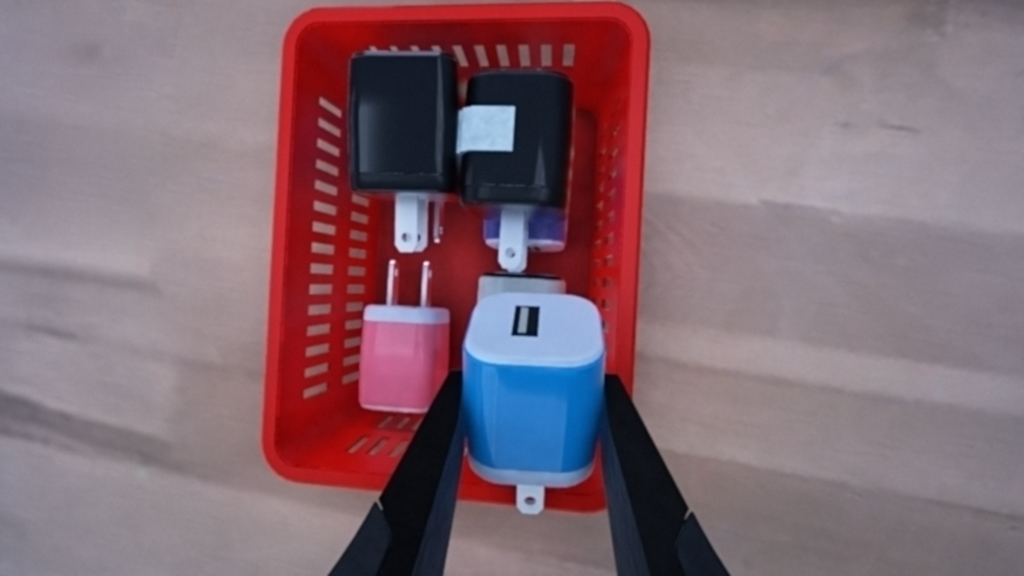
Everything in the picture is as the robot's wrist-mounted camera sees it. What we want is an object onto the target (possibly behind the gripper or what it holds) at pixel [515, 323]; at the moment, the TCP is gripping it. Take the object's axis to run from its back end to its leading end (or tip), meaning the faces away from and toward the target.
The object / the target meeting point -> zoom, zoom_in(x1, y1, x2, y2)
zoom_in(410, 210, 700, 500)
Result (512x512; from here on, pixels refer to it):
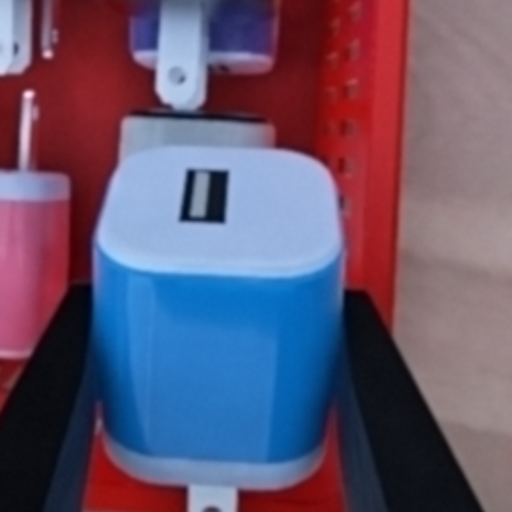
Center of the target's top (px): (186, 200)
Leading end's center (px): (223, 243)
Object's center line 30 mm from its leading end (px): (213, 384)
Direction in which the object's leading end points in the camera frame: [0.08, -0.47, 0.88]

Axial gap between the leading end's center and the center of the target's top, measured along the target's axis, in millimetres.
Unclear when looking along the axis: about 26 to 45 mm. A side view would settle it.
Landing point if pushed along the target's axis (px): (242, 224)

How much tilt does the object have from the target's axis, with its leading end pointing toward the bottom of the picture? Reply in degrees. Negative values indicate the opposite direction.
-28.5

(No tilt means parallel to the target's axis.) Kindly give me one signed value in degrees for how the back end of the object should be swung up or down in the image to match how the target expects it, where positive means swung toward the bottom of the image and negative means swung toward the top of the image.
-28.5°

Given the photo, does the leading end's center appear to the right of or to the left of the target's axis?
Right

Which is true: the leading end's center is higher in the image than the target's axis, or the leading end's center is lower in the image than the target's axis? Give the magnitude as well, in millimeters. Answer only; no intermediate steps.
Lower, 4.2 mm

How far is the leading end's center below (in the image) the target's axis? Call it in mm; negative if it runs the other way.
4.2

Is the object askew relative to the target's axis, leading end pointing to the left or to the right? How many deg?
Left, 2.6 degrees

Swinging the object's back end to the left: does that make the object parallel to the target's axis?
Yes
